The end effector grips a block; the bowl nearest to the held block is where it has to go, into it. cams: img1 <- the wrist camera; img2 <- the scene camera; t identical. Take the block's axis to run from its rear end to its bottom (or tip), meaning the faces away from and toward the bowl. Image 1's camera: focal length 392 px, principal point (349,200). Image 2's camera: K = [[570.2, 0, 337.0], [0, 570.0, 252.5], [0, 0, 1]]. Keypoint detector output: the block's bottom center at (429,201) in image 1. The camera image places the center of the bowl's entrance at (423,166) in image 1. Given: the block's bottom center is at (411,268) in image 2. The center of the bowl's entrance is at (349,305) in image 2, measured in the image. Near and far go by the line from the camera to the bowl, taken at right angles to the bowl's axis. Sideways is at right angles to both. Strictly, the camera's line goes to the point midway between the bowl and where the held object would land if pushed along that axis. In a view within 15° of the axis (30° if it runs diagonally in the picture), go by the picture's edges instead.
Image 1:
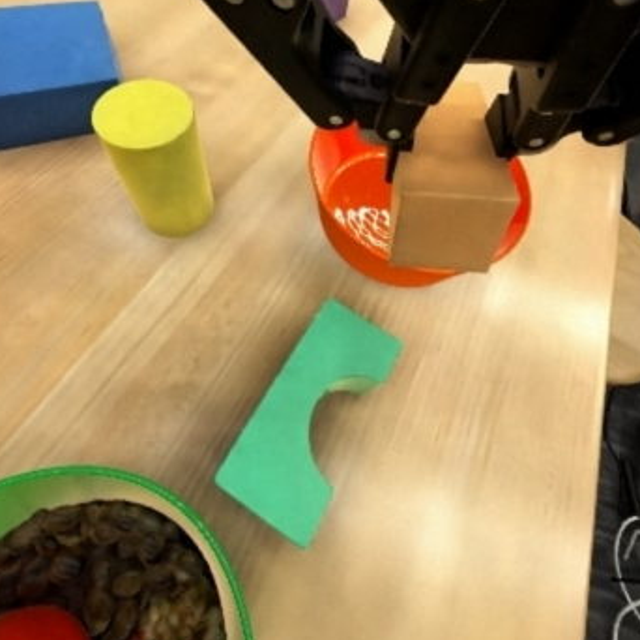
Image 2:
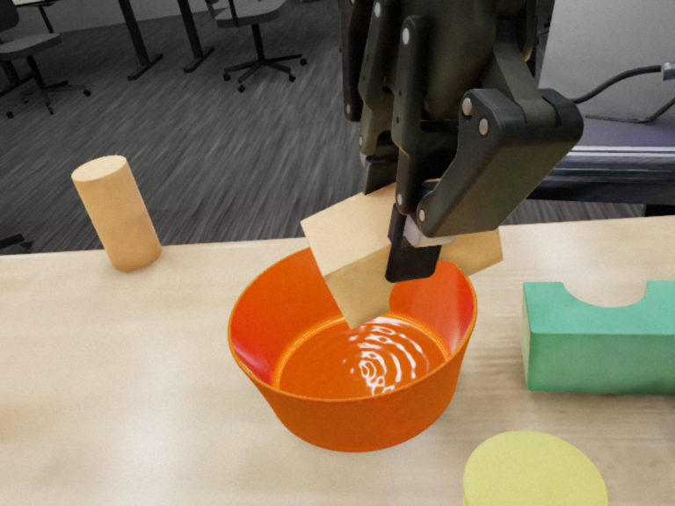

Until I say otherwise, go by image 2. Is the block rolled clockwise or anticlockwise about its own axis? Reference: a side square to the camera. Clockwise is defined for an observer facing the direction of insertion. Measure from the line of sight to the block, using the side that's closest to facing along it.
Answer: anticlockwise
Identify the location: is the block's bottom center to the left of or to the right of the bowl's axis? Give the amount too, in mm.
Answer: right, 31 mm
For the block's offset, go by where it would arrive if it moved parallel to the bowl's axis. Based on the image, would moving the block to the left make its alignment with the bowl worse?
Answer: No
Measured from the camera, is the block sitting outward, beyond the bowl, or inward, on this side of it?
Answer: Outward
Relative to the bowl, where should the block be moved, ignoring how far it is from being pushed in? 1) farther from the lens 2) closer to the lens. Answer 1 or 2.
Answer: 2
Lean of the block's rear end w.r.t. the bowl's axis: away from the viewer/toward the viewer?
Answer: toward
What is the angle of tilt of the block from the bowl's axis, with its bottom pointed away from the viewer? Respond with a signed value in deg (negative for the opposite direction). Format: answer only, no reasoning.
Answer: +12
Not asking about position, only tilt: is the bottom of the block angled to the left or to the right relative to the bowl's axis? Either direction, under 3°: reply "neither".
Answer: right
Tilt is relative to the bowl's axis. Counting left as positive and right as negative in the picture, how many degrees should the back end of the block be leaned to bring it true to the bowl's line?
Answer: -9°
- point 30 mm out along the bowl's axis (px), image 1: (445,126)
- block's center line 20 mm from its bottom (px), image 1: (437,166)
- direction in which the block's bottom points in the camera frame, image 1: [-0.03, 0.71, 0.70]
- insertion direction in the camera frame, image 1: [-0.18, 0.54, 0.82]
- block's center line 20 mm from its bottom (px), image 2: (402,239)
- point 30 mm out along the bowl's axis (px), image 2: (340,254)
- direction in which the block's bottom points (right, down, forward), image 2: [0.29, 0.66, 0.70]
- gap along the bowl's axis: 14 mm
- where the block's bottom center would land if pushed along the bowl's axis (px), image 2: (413,290)
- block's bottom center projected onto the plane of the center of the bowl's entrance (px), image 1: (419,216)
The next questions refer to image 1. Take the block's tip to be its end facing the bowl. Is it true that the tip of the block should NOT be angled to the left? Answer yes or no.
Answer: no
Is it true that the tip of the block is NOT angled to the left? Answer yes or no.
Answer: yes
